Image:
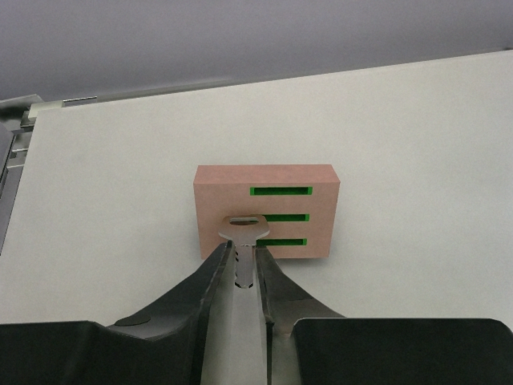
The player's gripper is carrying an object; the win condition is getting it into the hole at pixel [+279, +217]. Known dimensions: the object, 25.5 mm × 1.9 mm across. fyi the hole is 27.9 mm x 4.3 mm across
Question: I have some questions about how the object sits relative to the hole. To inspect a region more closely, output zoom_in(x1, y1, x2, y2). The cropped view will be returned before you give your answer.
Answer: zoom_in(140, 100, 330, 290)
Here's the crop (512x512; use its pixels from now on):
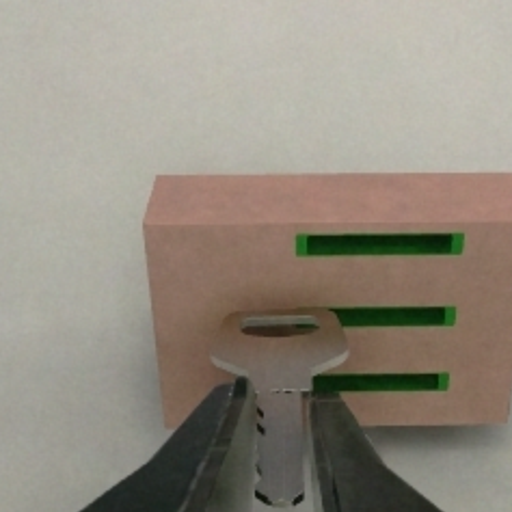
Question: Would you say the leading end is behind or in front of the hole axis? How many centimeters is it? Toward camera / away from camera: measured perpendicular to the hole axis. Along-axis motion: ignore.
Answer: In front, 0.48 cm
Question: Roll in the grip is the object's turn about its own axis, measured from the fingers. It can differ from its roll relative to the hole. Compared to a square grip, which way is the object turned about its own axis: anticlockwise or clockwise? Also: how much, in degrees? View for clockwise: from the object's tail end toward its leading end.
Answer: Clockwise, 1°
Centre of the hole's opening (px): (376, 317)
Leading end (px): (280, 312)
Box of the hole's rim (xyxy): [306, 307, 445, 326]
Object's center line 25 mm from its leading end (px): (279, 393)
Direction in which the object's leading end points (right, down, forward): [-0.03, -0.48, 0.88]
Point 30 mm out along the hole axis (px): (392, 417)
